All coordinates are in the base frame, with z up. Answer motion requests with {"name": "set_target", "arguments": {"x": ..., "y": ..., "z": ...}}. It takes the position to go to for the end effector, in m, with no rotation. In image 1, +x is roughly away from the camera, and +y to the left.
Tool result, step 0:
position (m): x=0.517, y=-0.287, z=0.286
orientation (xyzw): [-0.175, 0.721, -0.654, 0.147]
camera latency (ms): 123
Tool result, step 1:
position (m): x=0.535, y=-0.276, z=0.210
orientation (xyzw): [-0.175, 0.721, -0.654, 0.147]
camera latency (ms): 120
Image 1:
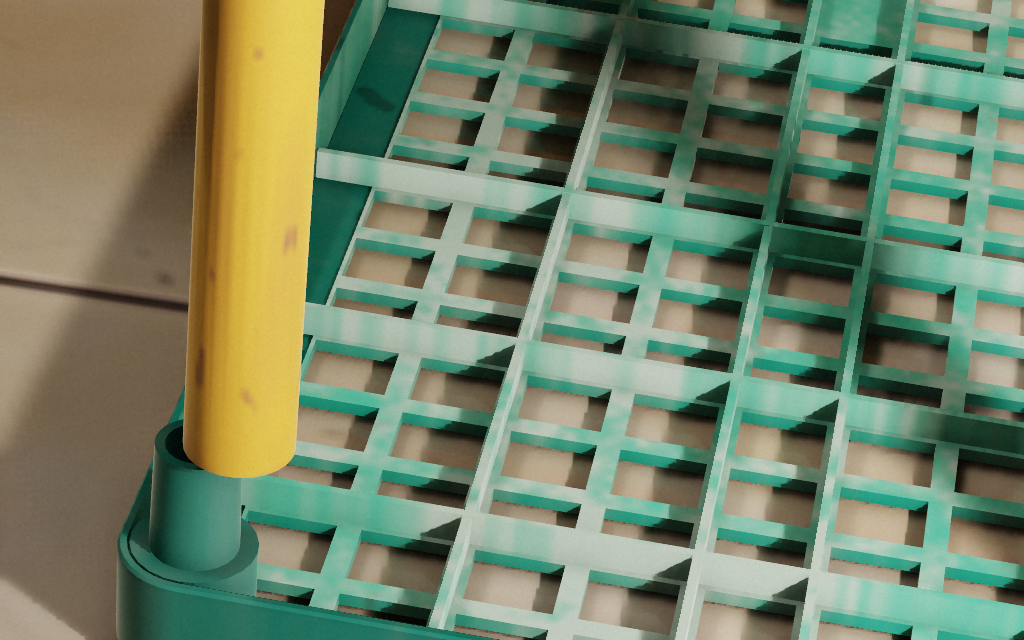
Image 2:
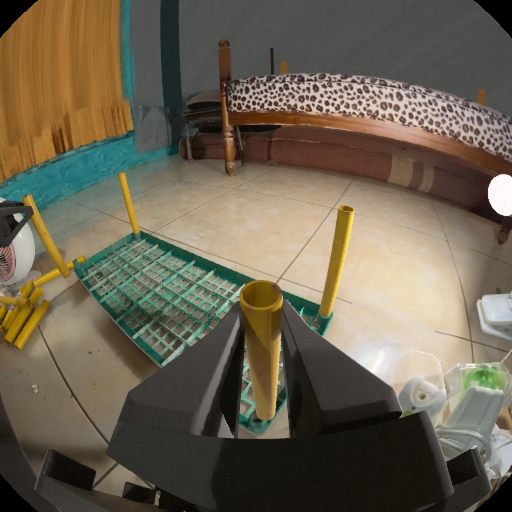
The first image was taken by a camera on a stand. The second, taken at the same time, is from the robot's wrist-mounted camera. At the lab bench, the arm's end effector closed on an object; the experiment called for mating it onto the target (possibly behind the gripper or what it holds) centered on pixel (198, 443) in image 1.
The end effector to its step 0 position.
{"name": "set_target", "arguments": {"x": 0.517, "y": -0.287, "z": 0.286}}

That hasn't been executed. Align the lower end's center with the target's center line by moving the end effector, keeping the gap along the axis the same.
{"name": "set_target", "arguments": {"x": 0.541, "y": -0.268, "z": 0.210}}

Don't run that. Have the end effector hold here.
{"name": "set_target", "arguments": {"x": 0.535, "y": -0.276, "z": 0.210}}
